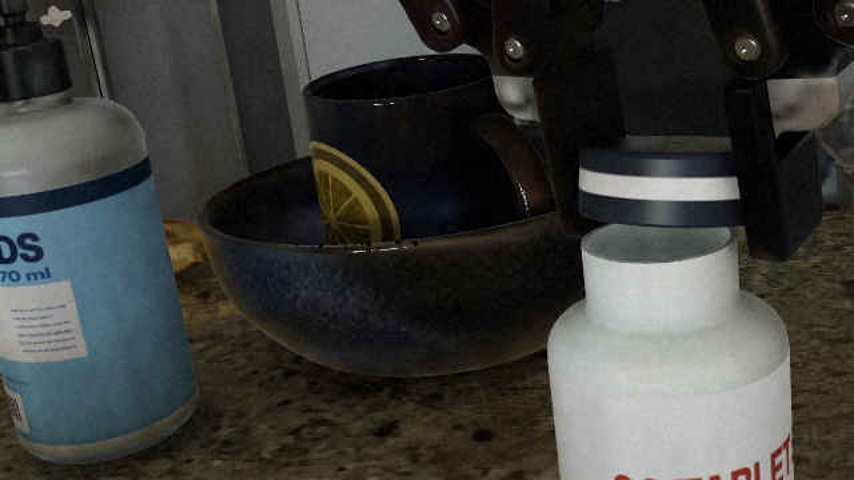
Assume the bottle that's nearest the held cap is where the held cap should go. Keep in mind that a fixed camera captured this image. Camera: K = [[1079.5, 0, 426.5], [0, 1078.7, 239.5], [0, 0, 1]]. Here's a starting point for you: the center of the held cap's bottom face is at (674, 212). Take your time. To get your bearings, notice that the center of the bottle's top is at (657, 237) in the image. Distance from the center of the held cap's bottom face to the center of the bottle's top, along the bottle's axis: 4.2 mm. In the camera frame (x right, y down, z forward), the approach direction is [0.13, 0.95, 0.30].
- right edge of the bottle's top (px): (736, 232)
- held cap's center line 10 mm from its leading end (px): (676, 164)
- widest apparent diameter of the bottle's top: 155 px
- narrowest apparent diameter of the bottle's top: 48 px
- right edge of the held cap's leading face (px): (774, 214)
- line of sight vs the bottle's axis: 71 deg
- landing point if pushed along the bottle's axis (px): (676, 232)
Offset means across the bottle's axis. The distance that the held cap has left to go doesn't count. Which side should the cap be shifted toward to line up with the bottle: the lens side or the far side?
the lens side
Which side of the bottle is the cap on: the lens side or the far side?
the far side
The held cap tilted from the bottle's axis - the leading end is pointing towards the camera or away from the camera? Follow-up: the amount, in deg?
towards, 8 deg
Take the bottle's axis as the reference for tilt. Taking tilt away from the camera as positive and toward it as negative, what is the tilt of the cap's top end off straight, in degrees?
+8°
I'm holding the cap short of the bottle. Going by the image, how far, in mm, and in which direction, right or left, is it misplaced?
3.8 mm, right
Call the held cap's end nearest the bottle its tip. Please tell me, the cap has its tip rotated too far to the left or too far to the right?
Too far to the left.
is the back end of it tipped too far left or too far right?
right
